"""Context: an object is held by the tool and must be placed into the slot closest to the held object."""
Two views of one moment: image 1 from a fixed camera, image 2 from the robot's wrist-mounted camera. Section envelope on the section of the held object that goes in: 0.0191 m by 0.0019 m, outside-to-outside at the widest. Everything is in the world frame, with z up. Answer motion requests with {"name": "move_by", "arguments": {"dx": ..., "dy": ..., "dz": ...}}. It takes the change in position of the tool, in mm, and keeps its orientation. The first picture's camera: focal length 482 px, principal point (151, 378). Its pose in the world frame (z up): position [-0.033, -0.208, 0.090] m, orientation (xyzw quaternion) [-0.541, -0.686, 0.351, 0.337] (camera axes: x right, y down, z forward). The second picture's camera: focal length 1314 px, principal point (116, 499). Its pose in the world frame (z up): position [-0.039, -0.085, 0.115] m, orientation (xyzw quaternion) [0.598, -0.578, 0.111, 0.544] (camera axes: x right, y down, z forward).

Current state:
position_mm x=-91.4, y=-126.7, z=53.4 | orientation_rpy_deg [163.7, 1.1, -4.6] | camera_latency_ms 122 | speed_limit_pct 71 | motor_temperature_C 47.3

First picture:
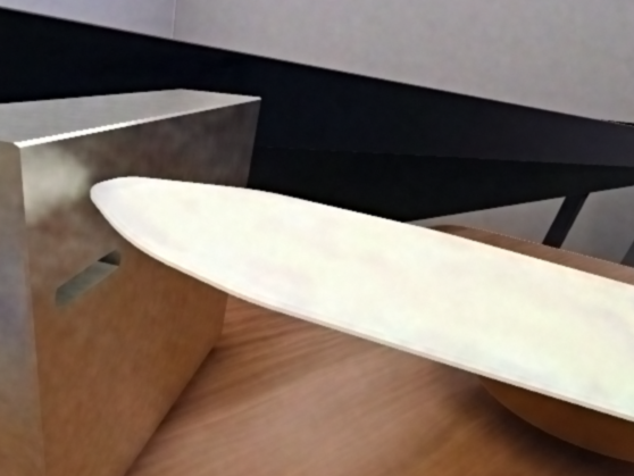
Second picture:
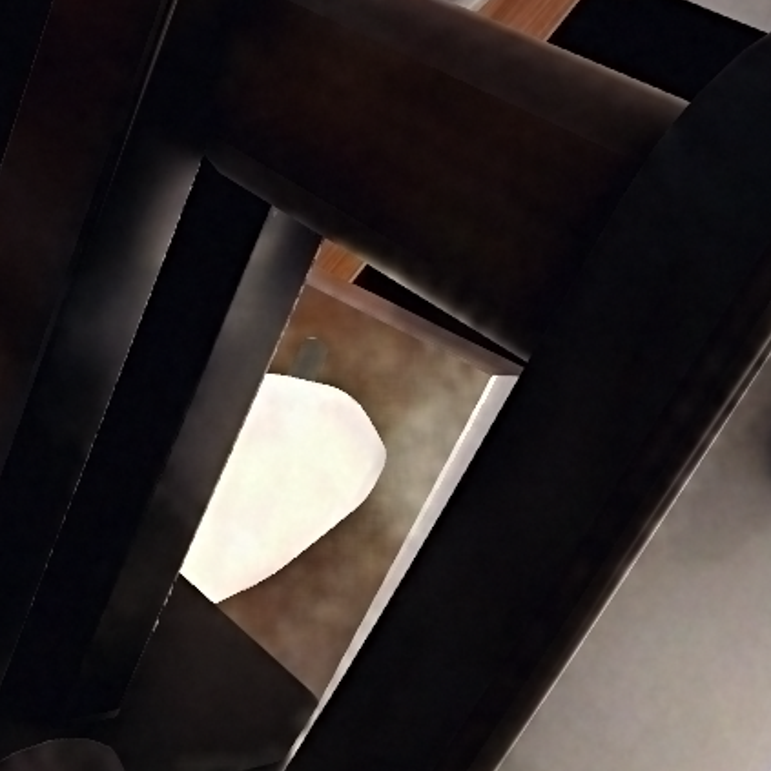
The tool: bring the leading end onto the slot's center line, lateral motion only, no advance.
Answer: {"name": "move_by", "arguments": {"dx": -2.1, "dy": 0.5, "dz": -14.0}}

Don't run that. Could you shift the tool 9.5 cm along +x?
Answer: {"name": "move_by", "arguments": {"dx": 95.0, "dy": 0.0, "dz": 0.0}}
